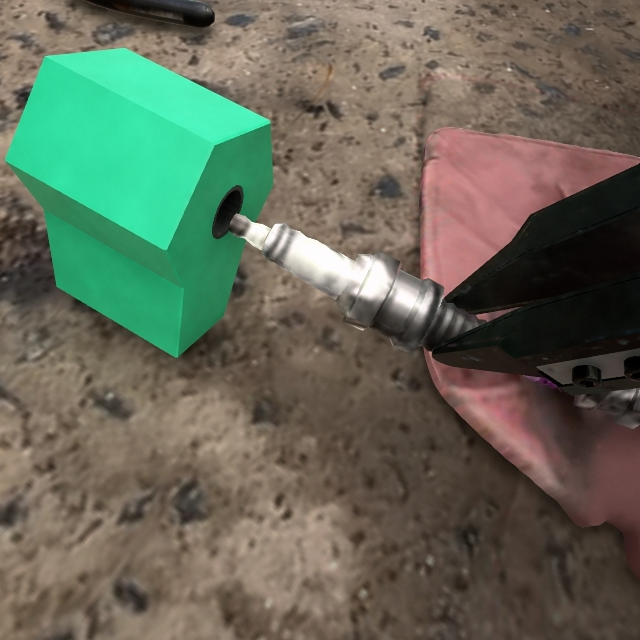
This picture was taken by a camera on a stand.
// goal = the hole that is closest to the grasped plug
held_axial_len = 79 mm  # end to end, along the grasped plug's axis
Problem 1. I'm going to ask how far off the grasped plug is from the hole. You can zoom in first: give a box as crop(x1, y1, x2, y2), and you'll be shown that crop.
crop(180, 110, 390, 320)
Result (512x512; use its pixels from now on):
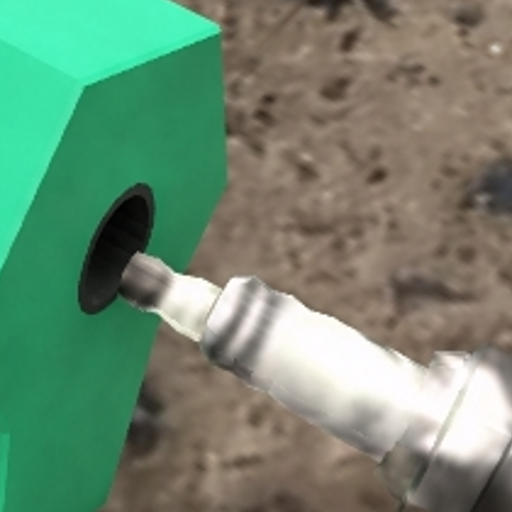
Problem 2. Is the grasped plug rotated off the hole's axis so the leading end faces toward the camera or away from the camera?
Toward
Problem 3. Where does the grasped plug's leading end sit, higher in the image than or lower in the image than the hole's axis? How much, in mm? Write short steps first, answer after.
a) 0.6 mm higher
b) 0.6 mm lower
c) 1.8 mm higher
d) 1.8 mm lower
Leading end at [128, 274], hole at [117, 250]
Gap along the axis ≈ 2.7 mm
Pushed straight in, it lands at [107, 263]
Its miss has a component of 15.8 px down in the image
Scale that way ≈ 8.97 px/mm
Offset = 15.8 / 8.97 = 1.8 mm
Final answer: d
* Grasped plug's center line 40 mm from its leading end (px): [448, 434]
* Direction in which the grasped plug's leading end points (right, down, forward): [-0.89, -0.45, -0.03]
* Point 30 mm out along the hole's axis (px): [348, 374]
